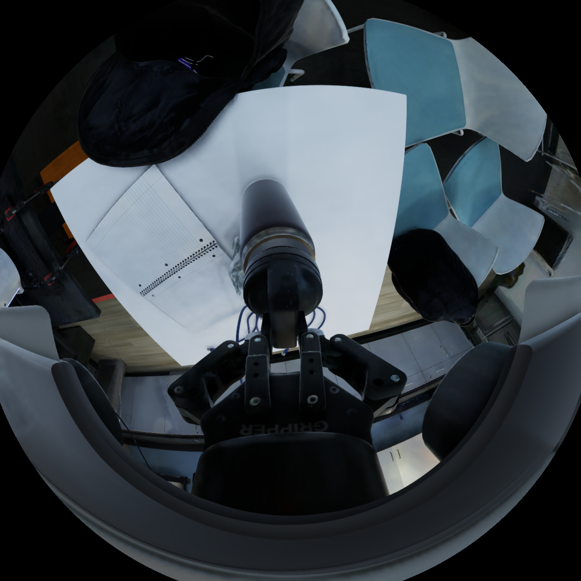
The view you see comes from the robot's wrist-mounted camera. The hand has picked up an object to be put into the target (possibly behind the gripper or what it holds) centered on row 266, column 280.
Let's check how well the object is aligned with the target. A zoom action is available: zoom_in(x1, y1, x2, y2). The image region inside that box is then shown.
zoom_in(180, 180, 340, 340)
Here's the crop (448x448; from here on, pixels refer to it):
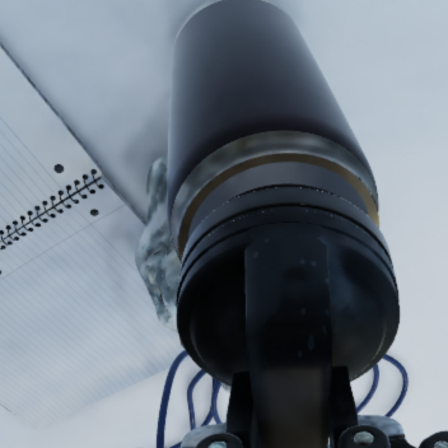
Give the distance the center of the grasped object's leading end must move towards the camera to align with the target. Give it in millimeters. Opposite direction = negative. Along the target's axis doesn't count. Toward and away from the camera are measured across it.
5.3
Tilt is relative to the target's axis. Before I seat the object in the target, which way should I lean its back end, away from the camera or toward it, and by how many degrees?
Away from the camera, by 2 degrees.
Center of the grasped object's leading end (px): [286, 261]
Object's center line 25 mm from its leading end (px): [287, 307]
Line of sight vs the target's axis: 39 degrees
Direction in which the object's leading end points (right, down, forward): [-0.05, -0.70, 0.72]
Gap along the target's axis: 6.0 mm
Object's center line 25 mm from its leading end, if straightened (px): [296, 307]
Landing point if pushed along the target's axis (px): [283, 251]
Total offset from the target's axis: 5.3 mm
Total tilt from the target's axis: 7 degrees
